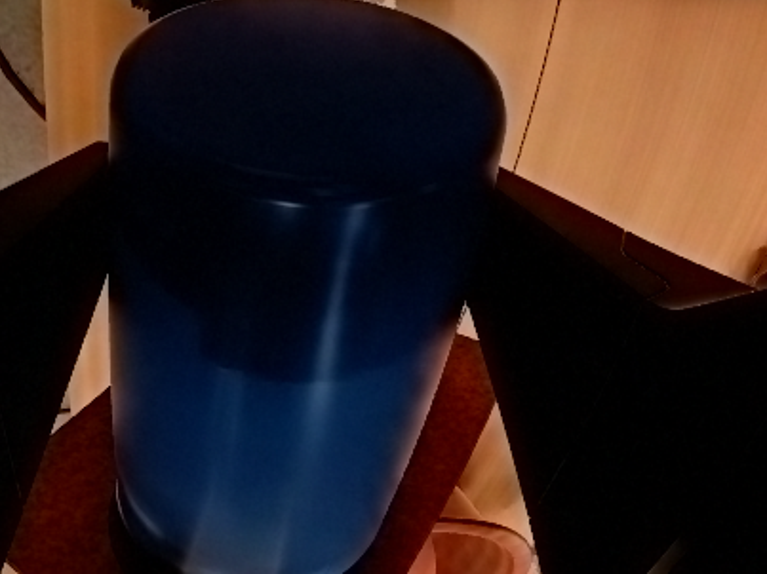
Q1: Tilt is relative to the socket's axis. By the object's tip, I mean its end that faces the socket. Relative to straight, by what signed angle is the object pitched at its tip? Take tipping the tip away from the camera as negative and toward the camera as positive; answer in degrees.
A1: -3°
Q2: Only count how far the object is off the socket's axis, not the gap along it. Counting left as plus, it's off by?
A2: -2.8 mm
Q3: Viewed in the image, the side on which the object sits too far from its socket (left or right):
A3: Right
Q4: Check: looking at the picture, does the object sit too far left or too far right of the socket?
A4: Too far right
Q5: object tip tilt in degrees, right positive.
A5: -2
